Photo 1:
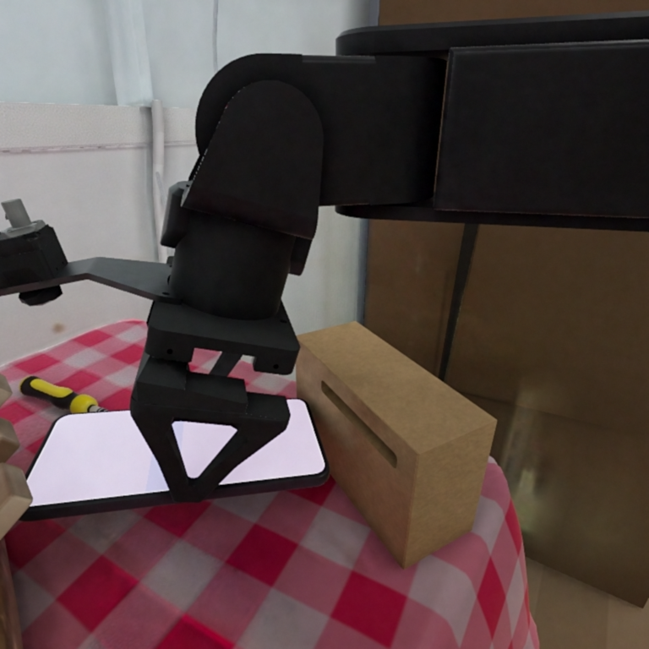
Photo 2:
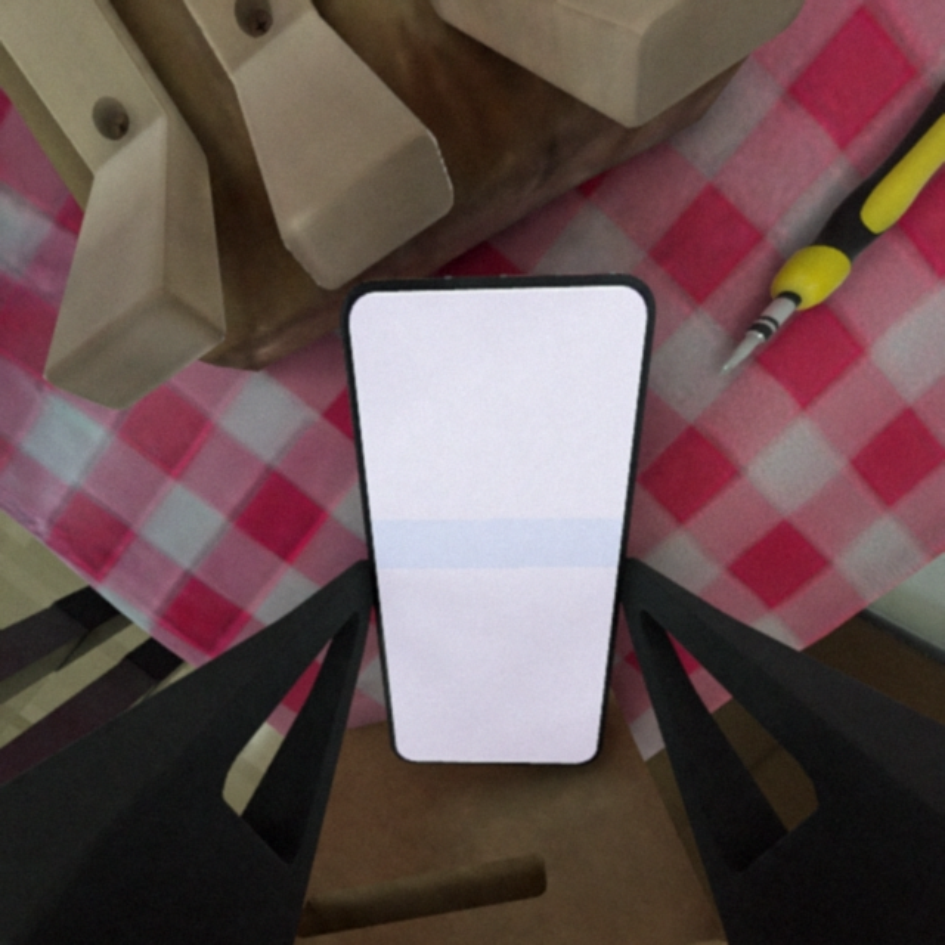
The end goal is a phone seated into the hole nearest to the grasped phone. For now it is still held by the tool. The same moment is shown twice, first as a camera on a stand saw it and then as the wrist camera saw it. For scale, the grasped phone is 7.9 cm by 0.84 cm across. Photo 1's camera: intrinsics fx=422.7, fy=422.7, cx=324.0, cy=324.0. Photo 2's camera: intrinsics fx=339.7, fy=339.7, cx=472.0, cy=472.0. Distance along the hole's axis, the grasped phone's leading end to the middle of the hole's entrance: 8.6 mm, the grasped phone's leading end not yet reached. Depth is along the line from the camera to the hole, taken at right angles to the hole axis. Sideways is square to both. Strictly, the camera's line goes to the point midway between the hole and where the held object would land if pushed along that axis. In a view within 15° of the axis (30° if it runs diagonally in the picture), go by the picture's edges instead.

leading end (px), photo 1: [318, 435]
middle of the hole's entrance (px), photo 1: [354, 419]
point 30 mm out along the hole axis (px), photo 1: [308, 435]
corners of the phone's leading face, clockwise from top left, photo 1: [308, 400], [332, 469], [331, 479], [307, 408]
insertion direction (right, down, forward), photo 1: [0.87, -0.21, 0.44]
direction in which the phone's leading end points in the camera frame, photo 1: [0.97, -0.02, 0.25]
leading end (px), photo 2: [495, 756]
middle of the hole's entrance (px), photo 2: [419, 895]
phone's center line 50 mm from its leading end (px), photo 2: [495, 650]
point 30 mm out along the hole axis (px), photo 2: [387, 823]
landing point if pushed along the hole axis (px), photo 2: [501, 773]
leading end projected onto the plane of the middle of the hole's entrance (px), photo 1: [329, 431]
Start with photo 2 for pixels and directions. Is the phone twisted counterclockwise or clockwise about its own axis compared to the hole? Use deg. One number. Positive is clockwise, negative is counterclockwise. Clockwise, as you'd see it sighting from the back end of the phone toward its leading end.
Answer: 1
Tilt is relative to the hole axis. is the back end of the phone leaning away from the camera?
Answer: no
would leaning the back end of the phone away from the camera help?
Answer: yes
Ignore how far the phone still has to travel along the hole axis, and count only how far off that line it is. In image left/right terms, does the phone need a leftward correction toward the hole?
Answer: Yes
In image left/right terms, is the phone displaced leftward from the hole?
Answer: No
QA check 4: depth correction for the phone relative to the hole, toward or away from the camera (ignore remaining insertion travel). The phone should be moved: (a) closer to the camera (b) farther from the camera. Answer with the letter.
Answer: a
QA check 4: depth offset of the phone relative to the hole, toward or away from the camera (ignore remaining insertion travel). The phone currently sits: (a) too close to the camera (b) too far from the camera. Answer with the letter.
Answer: b
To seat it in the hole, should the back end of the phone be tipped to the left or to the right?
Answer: left
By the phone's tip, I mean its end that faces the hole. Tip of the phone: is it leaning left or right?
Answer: Left.
